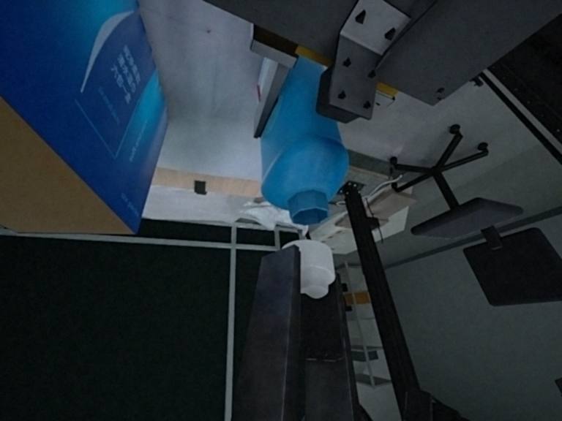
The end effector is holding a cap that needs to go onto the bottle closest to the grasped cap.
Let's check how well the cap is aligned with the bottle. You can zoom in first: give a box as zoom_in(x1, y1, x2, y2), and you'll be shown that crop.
zoom_in(230, 170, 380, 320)
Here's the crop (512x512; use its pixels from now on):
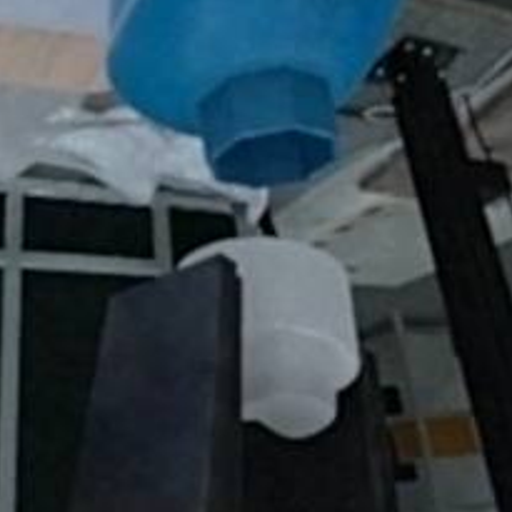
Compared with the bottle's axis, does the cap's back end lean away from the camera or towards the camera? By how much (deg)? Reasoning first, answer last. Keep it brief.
If it were straight, the cap would be seen about 74° from end-on
It's seen about 61° from end-on
Its back end leans 74 - 61 = 13° towards the camera, so its leading end points away from the camera
Answer: 13° towards
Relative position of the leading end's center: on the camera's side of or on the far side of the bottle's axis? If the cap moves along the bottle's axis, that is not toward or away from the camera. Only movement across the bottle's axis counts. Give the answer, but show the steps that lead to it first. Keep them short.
Leading end at (260,284), bottle at (274,160)
Gap along the axis ≈ 20.9 mm
Pushed straight on, it lands at (246,181)
Its miss has a component of 17.3 px away from the camera
Scale that way ≈ 2.2 px/mm
Offset = 17.3 / 2.2 = 7.9 mm
Answer: Far side
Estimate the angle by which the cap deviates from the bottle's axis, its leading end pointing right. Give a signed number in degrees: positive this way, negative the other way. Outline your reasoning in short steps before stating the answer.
Leading end at (260,284)
20 mm back along its center line: (261,392)
If it were straight, that would be at (276,399)
The difference has a component of 12.7 px left
At about 5.98 px/mm, that's 12.7 / 5.98 = 2.1 mm
Its back end leans asin(2.1 / 20) = 6° that way, so its leading end points right
Answer: 6
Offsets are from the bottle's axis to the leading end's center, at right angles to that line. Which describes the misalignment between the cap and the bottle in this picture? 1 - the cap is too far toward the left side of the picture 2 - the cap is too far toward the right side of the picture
1
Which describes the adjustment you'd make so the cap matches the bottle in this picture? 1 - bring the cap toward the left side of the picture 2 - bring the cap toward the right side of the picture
2
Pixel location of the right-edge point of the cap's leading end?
(348,282)
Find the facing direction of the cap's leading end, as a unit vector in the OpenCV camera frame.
[0.07, -0.76, 0.65]
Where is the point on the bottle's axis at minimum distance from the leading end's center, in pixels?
(291,267)
